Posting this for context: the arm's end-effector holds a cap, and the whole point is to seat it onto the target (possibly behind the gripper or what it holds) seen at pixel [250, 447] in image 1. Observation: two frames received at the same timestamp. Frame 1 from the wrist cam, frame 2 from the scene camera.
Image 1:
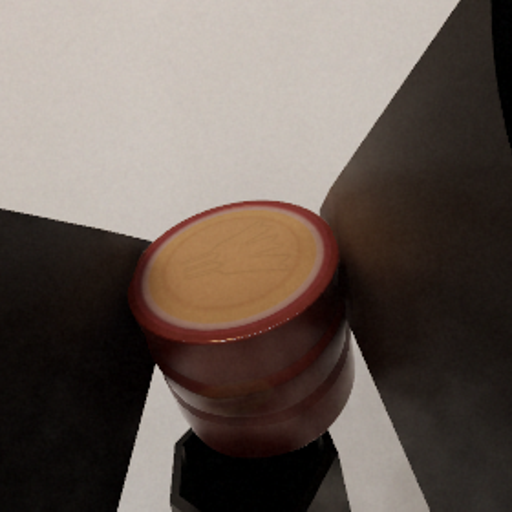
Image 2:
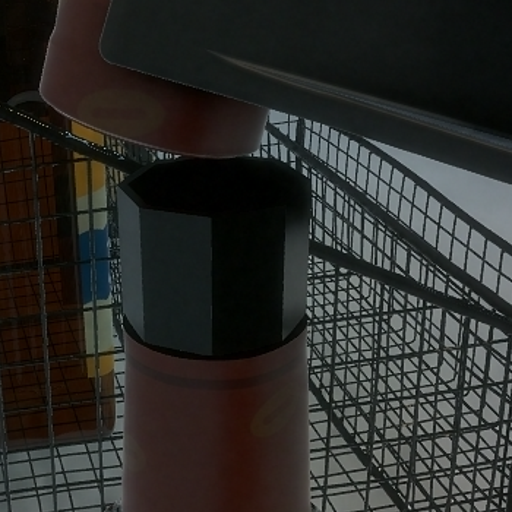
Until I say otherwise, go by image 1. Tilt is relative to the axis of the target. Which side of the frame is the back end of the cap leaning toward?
Left

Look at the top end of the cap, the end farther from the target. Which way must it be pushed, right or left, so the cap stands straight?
Right

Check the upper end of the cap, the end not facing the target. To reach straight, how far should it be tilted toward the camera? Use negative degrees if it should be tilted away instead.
-18°

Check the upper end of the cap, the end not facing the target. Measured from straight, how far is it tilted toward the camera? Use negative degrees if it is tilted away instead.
18°

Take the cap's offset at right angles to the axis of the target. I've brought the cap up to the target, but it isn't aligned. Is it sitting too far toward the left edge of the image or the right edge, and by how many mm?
The right edge, 5 mm

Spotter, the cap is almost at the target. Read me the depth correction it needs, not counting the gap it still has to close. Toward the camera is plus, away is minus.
+8 mm

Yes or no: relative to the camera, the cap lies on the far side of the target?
Yes

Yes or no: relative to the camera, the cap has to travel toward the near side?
Yes
